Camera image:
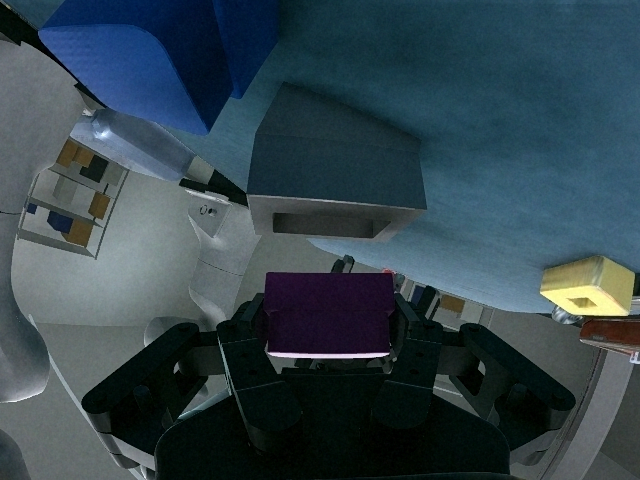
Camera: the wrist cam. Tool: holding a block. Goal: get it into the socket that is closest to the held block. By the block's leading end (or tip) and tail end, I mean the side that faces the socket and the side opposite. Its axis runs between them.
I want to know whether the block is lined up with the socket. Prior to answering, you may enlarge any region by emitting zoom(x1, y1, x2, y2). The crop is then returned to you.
zoom(210, 200, 430, 420)
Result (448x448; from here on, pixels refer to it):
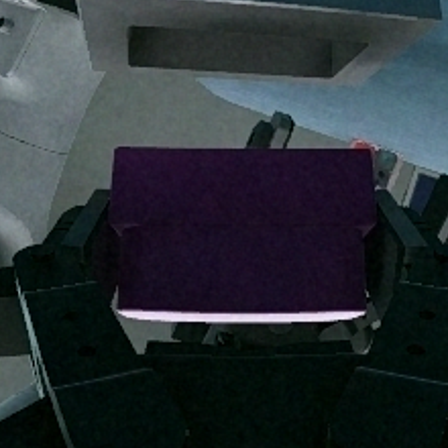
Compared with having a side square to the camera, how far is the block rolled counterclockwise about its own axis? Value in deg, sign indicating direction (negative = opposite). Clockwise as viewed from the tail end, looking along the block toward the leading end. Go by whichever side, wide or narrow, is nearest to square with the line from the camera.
-1
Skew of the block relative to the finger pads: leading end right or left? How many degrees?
0 deg
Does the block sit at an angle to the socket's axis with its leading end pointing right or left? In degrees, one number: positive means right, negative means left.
0
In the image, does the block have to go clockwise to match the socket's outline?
Yes.
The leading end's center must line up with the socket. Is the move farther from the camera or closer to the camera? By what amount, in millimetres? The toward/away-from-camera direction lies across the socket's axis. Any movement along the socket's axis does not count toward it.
farther, 1.6 mm
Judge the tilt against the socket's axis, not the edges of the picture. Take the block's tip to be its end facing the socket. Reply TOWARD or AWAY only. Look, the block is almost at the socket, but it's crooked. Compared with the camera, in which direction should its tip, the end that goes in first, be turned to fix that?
TOWARD
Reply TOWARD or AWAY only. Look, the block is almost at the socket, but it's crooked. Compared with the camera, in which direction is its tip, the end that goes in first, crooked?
AWAY
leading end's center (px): (242, 169)
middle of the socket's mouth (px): (242, 55)
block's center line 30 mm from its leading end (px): (241, 283)
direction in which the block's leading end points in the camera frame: [0.01, -0.88, 0.48]
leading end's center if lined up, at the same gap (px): (241, 170)
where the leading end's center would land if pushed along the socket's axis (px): (242, 53)
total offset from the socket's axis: 1.7 mm
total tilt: 11 deg
